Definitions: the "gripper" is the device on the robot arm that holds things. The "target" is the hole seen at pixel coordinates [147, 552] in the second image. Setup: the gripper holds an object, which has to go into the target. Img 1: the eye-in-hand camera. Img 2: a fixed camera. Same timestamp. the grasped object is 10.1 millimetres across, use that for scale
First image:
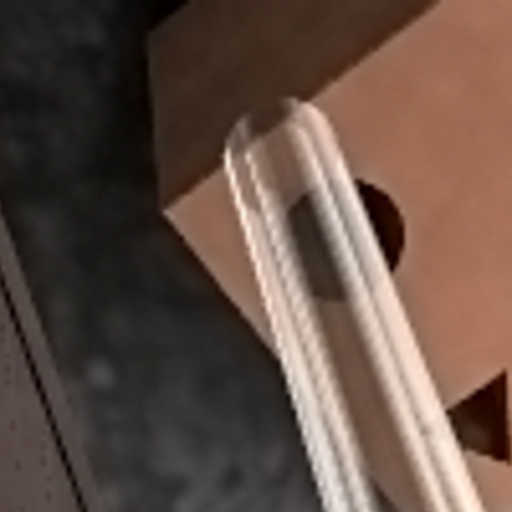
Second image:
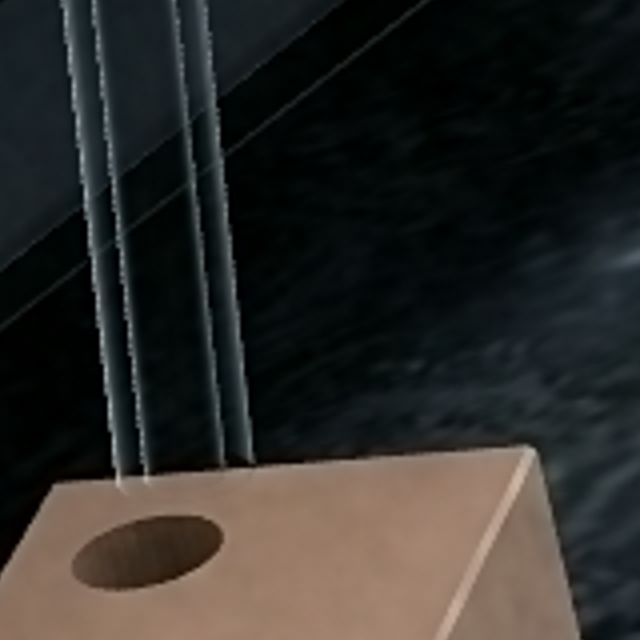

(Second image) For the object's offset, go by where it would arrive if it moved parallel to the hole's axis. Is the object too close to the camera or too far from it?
Too far
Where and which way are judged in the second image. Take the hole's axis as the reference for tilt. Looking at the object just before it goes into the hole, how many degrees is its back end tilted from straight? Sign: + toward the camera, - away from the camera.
-2°
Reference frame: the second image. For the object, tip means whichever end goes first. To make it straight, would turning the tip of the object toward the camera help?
No
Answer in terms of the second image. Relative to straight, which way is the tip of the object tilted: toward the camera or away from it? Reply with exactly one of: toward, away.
toward
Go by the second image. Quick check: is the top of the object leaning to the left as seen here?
No.
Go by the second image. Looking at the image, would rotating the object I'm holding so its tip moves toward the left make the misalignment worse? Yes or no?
Yes
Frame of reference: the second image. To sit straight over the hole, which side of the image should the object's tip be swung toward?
Right
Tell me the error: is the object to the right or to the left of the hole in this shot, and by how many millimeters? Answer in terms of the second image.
To the right, 4.1 millimeters
